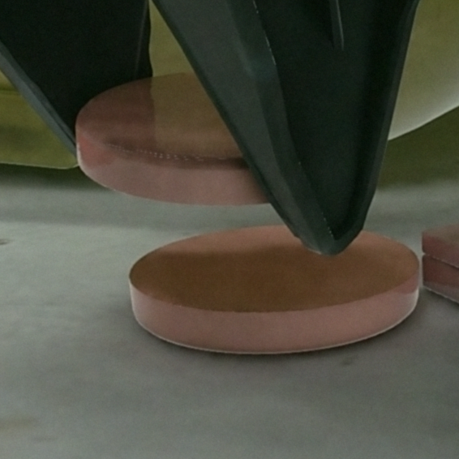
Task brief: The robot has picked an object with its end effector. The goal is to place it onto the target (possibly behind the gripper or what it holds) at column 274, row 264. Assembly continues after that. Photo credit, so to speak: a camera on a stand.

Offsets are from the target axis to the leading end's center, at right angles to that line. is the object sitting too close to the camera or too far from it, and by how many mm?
too close to the camera, 7 mm
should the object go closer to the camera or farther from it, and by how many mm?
farther from the camera, 7 mm
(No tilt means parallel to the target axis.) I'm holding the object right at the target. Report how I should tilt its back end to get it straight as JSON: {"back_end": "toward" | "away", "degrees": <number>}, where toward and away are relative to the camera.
{"back_end": "away", "degrees": 7}
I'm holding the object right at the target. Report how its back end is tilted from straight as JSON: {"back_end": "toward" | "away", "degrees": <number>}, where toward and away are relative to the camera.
{"back_end": "toward", "degrees": 7}
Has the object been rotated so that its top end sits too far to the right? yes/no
yes
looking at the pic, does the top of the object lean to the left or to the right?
right
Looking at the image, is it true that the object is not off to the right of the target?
Yes
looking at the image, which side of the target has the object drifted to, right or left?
left
